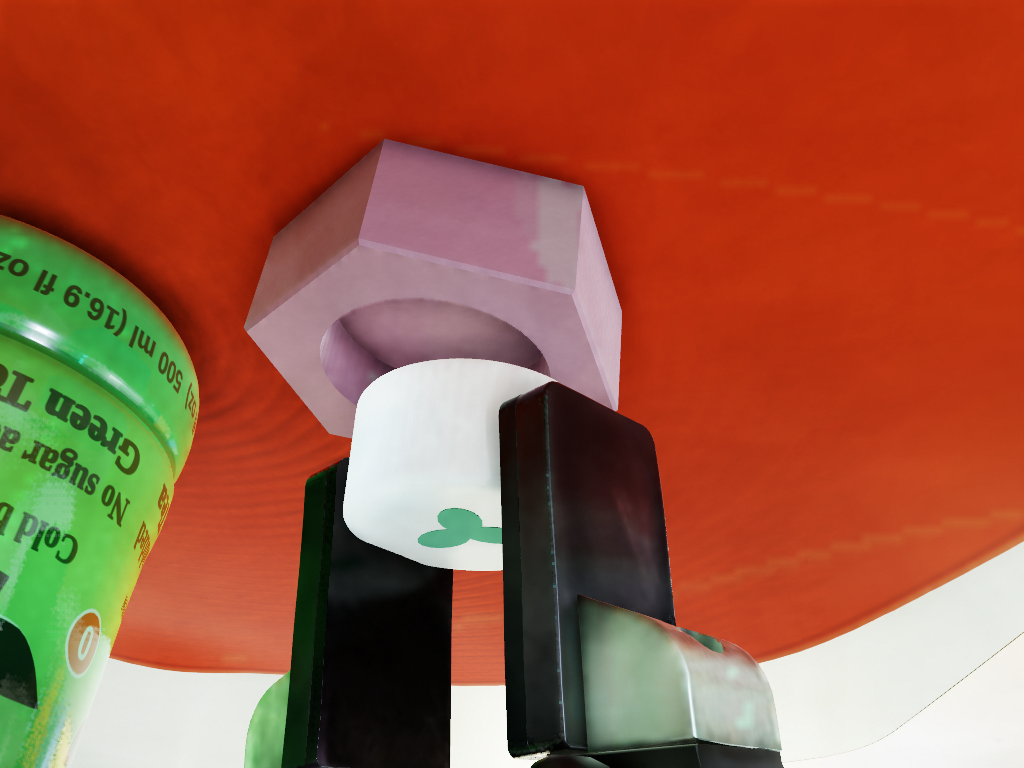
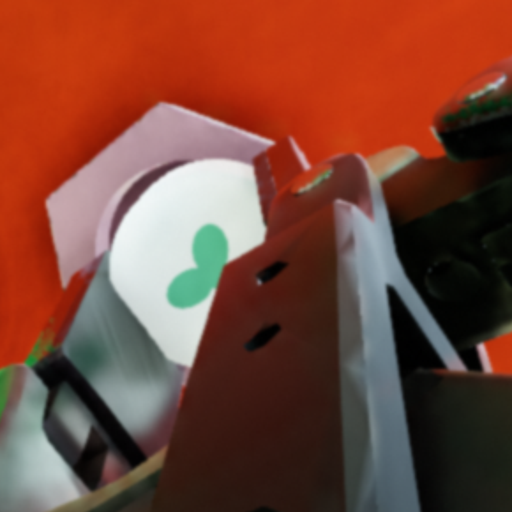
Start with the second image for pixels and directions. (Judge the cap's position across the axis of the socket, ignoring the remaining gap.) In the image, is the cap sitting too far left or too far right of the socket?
Right
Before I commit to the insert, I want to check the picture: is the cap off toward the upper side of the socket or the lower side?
It's off toward the upper side in the picture.
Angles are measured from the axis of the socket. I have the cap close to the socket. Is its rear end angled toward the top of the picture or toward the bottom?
Bottom
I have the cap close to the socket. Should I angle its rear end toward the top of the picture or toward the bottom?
Top
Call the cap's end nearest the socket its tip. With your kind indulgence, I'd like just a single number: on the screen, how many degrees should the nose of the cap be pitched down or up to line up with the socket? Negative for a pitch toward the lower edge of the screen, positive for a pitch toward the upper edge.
-5°
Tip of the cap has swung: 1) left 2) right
1
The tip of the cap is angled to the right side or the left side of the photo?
It is angled to the left side.
